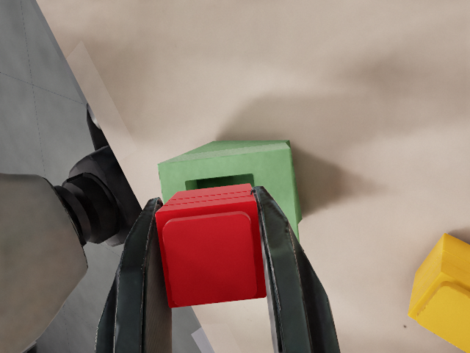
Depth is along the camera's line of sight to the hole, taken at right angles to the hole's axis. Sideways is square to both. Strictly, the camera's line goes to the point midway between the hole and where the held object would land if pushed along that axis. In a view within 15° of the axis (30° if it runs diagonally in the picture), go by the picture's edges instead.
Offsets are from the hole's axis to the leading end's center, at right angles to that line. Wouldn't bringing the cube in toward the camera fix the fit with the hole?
No

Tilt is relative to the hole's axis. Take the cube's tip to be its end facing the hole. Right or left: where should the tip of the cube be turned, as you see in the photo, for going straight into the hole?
right

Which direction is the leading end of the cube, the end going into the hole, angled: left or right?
left

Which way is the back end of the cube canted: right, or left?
It's canted right.

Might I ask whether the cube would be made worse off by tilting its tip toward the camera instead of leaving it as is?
No

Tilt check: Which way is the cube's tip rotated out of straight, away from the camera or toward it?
The tip is rotated 4° away from the camera.

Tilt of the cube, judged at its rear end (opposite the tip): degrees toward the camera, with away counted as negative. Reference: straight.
4°
